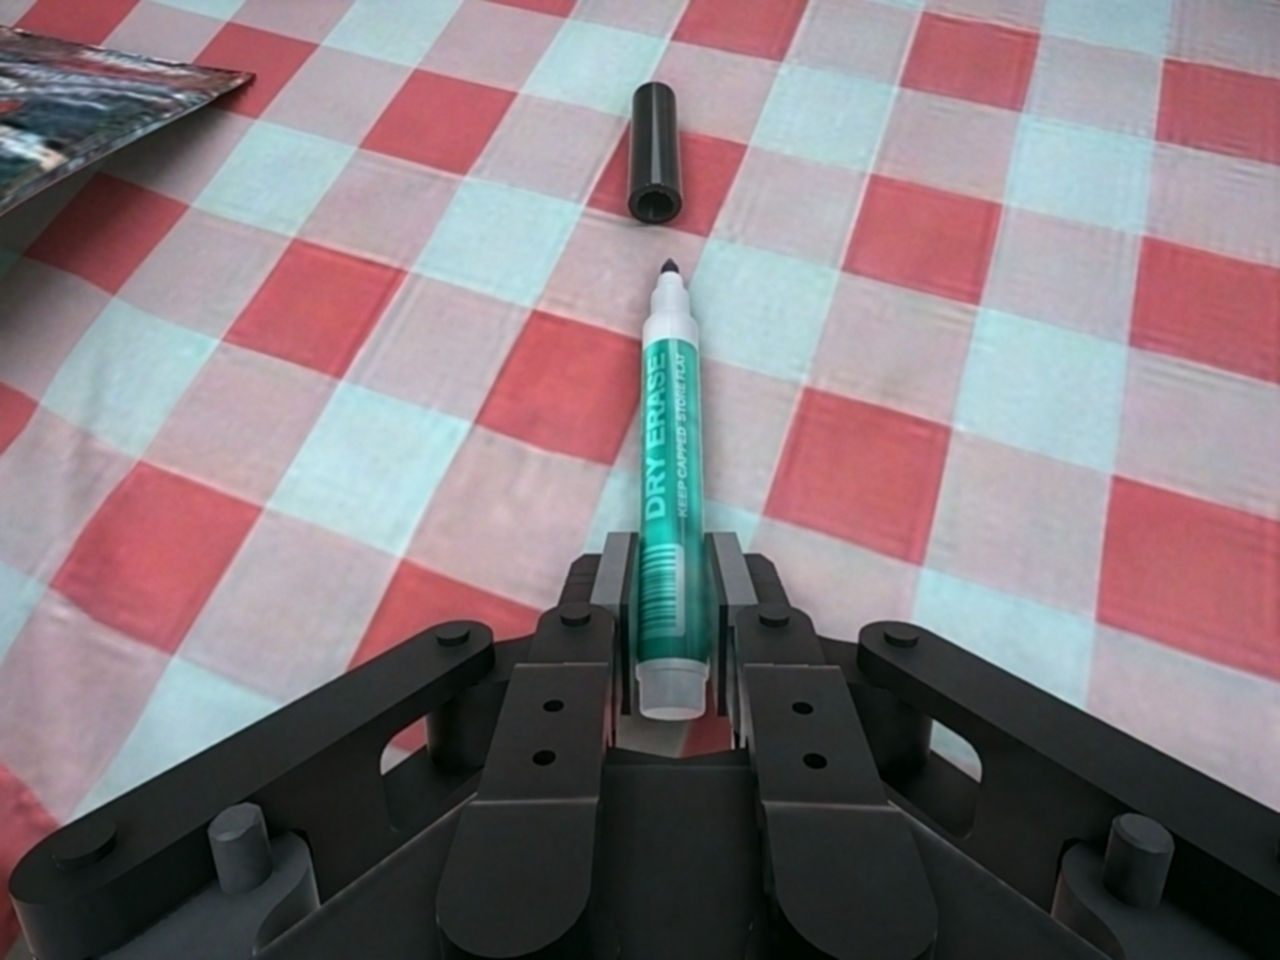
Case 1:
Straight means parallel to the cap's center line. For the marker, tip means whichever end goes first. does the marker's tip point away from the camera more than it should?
yes

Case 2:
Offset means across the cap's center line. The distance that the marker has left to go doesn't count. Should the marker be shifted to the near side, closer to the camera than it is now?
Yes

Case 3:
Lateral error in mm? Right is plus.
4.1 mm

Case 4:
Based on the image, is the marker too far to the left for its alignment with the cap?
No

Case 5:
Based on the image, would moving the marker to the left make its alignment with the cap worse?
No
